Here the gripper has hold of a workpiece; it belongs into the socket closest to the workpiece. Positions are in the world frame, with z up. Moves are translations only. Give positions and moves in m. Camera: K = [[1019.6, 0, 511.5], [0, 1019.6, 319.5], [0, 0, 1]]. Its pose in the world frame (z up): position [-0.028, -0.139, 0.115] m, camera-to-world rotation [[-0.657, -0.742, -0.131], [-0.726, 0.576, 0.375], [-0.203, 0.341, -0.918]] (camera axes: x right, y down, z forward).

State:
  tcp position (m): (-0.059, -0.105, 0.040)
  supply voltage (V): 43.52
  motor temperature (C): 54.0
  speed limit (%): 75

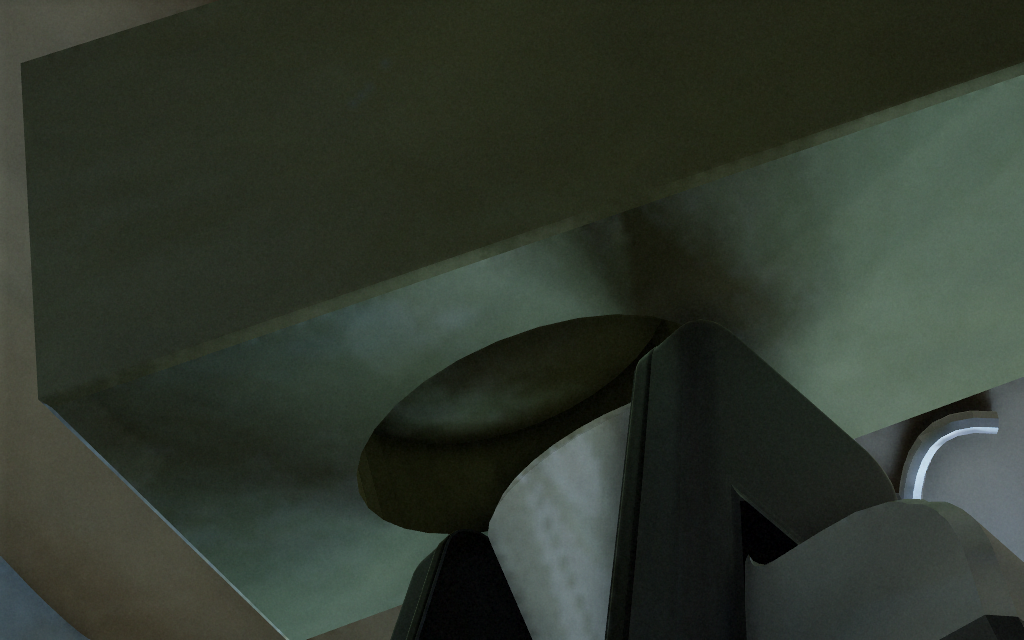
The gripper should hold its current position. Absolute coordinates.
(-0.059, -0.105, 0.040)
